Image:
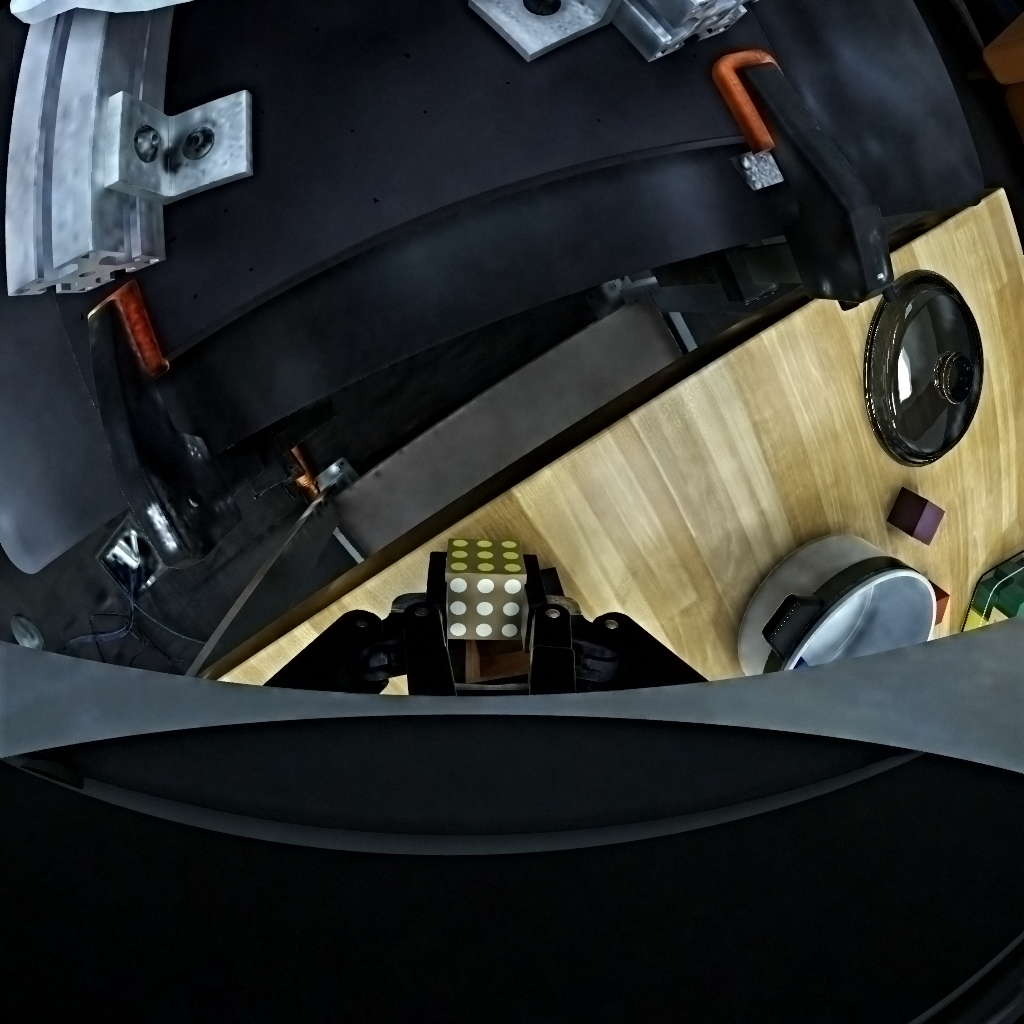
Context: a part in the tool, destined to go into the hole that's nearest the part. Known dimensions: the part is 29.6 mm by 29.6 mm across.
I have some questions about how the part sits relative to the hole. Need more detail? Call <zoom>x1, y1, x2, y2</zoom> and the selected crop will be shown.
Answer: <zoom>340, 490, 610, 760</zoom>
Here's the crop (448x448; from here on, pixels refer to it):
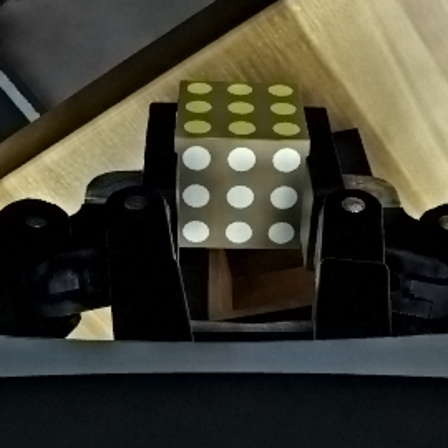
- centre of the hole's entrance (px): [287, 255]
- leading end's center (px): [236, 214]
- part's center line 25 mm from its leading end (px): [240, 125]
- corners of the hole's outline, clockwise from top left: [218, 227], [346, 205], [367, 287], [219, 312]
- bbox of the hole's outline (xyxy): [218, 205, 367, 312]
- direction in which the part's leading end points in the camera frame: [-0.06, 0.93, 0.37]
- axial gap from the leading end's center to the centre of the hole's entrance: 10.5 mm
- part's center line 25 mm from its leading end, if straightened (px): [216, 127]
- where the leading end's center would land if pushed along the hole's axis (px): [244, 247]
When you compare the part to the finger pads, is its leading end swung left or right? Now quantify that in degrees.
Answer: 0°
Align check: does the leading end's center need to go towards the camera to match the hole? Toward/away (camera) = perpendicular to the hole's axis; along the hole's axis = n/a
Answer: yes
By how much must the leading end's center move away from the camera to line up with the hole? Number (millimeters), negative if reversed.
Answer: -7.4
